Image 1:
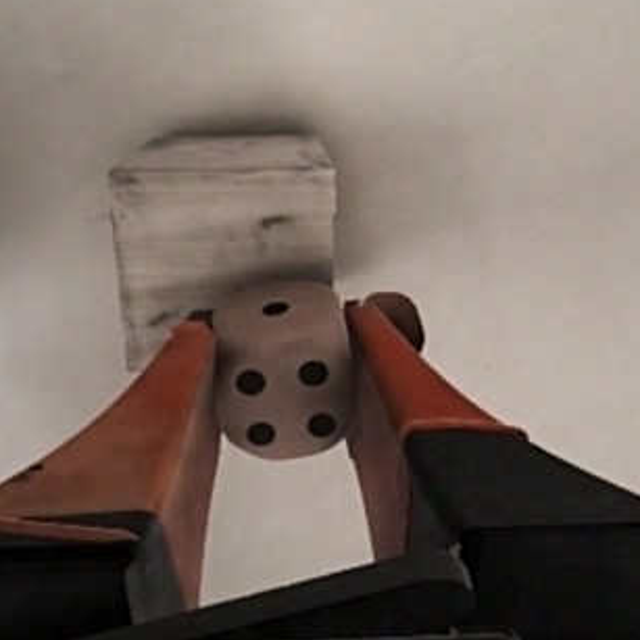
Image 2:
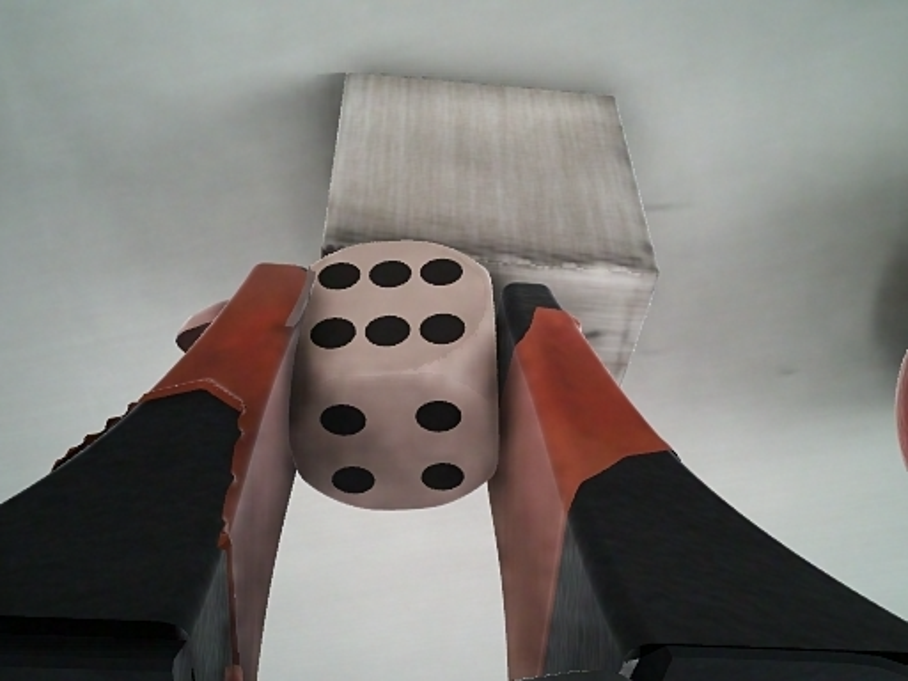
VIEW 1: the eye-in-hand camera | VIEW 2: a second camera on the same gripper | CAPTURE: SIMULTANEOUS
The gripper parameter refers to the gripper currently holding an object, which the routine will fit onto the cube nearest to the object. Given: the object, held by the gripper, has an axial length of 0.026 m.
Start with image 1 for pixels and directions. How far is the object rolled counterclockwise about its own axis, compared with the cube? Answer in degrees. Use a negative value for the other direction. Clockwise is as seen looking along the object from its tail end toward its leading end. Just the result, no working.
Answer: 8
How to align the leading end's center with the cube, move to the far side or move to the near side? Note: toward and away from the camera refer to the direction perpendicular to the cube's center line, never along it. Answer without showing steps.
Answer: Near side
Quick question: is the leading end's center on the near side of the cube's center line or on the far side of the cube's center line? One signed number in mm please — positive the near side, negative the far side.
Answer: -13.1
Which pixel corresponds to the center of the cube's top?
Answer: [226, 275]
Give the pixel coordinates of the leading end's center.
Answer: [283, 332]
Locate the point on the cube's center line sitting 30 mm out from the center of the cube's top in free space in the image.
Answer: [214, 341]
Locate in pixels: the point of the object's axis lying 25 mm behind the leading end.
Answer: [286, 400]
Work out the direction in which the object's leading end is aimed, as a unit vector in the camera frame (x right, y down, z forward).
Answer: [-0.04, -0.33, 0.94]
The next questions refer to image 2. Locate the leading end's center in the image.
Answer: [399, 311]
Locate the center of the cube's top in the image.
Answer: [473, 377]
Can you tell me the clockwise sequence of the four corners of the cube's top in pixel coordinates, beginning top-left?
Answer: [319, 248], [663, 273], [592, 477], [319, 462]
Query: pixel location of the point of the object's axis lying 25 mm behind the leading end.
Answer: [394, 442]
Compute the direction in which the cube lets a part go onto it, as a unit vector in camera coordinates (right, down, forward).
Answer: [-0.01, -0.71, 0.70]
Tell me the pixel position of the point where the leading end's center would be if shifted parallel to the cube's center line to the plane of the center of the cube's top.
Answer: [399, 307]
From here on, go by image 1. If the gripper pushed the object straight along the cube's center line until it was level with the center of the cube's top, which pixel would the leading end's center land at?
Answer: [283, 331]
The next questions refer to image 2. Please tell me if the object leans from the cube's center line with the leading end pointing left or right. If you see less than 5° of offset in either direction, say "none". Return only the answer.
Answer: none
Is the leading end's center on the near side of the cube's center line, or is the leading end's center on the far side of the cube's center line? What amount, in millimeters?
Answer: Near side, 15.1 mm
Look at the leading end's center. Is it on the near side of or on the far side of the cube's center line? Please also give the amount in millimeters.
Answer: Near side, 15.1 mm
